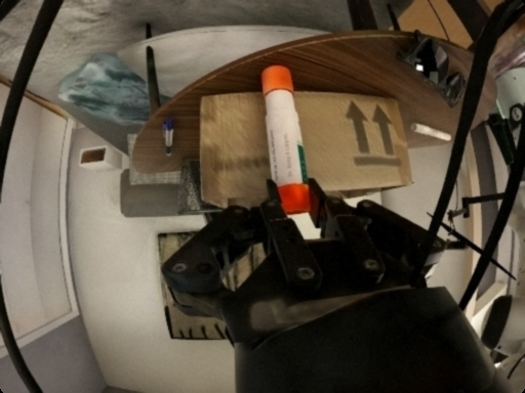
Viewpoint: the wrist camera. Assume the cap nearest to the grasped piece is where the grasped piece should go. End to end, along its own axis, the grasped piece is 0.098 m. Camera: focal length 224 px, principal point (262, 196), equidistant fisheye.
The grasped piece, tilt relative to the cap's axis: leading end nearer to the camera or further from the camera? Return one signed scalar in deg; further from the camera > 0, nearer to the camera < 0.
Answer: 6
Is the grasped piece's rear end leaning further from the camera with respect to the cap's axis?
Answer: no
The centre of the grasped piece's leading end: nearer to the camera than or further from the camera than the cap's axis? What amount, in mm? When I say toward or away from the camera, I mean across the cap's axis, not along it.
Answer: 0.1 mm nearer
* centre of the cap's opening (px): (278, 96)
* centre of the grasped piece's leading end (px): (278, 97)
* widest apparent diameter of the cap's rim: 28 px
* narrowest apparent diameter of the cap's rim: 14 px
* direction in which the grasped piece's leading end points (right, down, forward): [-0.09, -0.98, 0.18]
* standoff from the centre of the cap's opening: 1.9 mm
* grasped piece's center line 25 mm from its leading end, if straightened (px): (282, 123)
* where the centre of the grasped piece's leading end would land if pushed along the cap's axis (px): (278, 95)
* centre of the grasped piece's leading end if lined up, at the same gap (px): (279, 97)
